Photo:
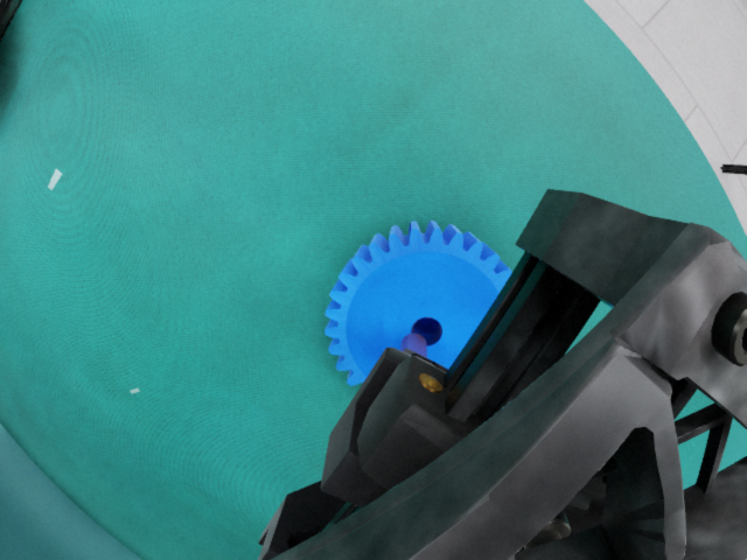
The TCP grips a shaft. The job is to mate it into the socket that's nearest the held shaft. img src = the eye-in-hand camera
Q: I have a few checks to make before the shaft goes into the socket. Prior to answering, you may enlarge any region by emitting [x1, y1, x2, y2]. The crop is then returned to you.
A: [330, 270, 450, 390]
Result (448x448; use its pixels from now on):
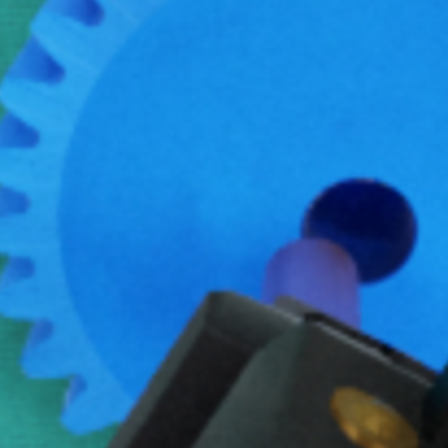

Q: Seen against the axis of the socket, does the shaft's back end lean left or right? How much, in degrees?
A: left, 1.2 deg

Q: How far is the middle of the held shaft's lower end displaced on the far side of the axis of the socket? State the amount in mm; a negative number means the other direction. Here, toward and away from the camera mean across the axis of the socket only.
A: 5

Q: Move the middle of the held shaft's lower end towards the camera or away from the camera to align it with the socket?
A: towards

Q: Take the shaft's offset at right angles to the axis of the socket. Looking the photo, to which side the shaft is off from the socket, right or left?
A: Left

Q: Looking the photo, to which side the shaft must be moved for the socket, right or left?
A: Right
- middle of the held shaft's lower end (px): (310,280)
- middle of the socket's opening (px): (359,233)
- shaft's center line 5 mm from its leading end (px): (310,296)
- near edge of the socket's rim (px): (355,181)
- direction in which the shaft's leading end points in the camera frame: [0.11, -0.25, 0.96]
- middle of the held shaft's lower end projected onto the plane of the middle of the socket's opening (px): (310,274)
